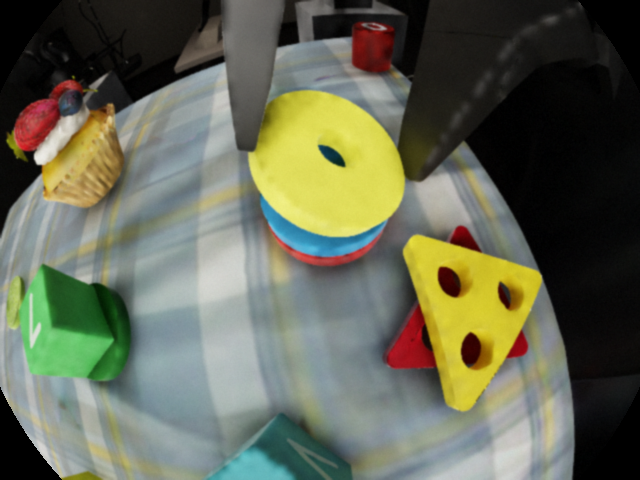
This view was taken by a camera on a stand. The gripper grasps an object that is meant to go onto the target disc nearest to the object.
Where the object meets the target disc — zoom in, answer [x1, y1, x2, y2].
[230, 30, 500, 300]
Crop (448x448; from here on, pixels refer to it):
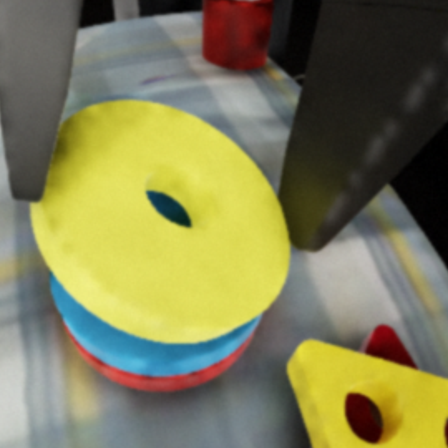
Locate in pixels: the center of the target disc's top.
[160, 255]
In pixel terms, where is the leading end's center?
[160, 220]
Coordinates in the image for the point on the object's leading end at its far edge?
[161, 134]
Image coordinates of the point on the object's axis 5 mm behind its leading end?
[173, 204]
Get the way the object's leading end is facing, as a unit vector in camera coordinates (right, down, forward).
[-0.40, 0.27, 0.88]
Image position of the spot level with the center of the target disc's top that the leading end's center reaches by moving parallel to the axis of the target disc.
[162, 258]
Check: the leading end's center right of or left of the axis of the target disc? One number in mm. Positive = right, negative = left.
0
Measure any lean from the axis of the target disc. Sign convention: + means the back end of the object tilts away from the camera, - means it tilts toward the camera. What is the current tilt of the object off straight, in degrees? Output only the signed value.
-7.5
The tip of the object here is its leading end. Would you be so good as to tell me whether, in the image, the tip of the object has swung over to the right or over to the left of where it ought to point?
It has swung 26.2° over to the left.
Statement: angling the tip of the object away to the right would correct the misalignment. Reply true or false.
true
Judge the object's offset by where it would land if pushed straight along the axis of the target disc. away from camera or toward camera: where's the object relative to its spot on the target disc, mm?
toward camera, 1 mm
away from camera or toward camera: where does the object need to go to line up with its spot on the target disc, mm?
away from camera, 1 mm
